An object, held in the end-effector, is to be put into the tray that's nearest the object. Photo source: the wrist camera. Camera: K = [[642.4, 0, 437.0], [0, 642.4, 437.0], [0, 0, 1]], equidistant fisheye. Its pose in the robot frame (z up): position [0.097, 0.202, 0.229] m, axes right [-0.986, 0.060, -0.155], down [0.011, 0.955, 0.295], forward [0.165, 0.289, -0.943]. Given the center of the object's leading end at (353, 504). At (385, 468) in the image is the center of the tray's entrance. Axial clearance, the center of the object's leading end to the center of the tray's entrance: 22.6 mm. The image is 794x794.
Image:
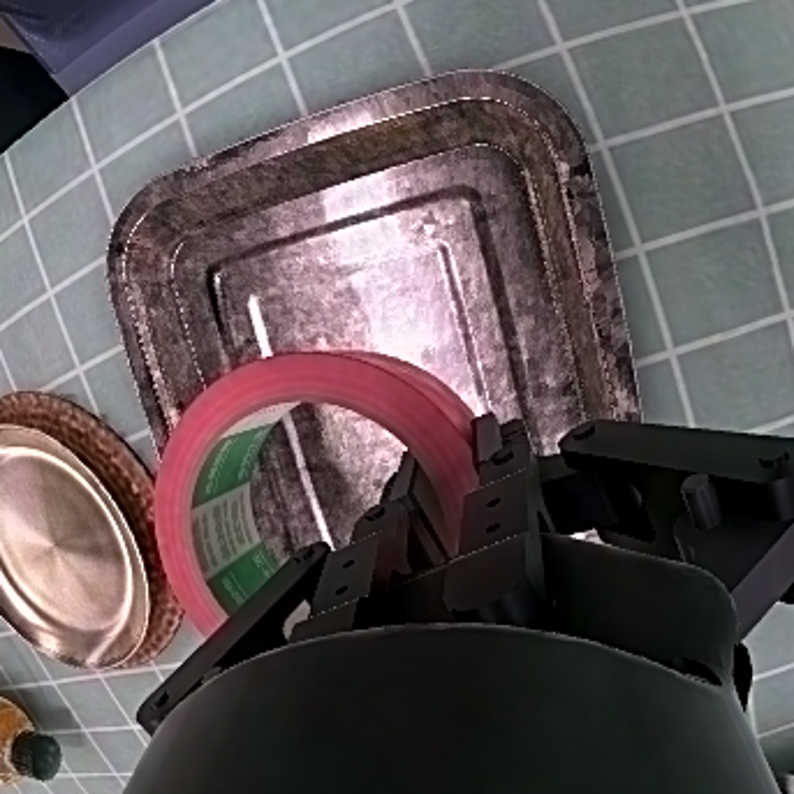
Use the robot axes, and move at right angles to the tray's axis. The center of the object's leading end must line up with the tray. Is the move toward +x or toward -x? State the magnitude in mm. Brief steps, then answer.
Move to the right ≈ 5.7 mm, along [-1.00, 0.06, 0.00]
Move toward the bottom of the picture ≈ -4.7 mm, along [0.06, 1.00, 0.00]
x: 5.7 × -1.0 + -4.7 × 0.06 = -6.0 mm
=> 6.0 mm -x
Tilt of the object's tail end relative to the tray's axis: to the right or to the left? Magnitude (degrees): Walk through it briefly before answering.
Leading end at (353, 504)
30 mm back along its center line: (325, 528)
If it were straight, that would be at (326, 543)
The difference has a component of 0.5 px to the right
At about 3.26 px/mm, that's 0.5 / 3.26 = 0.2 mm
Its tail end leans asin(0.2 / 30) = 0° that way
=> 0°
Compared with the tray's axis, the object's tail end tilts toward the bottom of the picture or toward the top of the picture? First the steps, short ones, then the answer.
Leading end at (353, 504)
30 mm back along its center line: (325, 528)
If it were straight, that would be at (326, 543)
The difference has a component of 14.8 px toward the top of the picture
At about 3.09 px/mm, that's 14.8 / 3.09 = 4.8 mm
Its tail end leans asin(4.8 / 30) = 9° that way, so its leading end points toward the bottom of the picture
=> Up
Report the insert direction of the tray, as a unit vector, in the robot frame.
[0.00, 0.00, -1.00]
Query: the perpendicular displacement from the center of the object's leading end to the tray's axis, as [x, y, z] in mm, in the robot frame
[-5.9, -4.3, 0.0]
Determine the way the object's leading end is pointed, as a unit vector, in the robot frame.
[0.01, 0.16, -0.99]
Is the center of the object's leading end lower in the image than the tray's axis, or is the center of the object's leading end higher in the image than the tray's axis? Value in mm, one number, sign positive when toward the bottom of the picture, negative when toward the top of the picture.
4.7
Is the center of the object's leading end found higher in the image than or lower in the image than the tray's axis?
Lower
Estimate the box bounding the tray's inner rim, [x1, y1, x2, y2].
[111, 81, 653, 726]
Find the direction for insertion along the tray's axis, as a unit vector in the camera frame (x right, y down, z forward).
[0.15, -0.30, 0.94]
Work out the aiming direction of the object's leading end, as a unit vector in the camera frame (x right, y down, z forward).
[0.15, -0.14, 0.98]
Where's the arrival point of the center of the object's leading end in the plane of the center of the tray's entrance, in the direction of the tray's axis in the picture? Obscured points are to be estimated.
(370, 479)
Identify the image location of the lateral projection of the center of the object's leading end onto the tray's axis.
(369, 492)
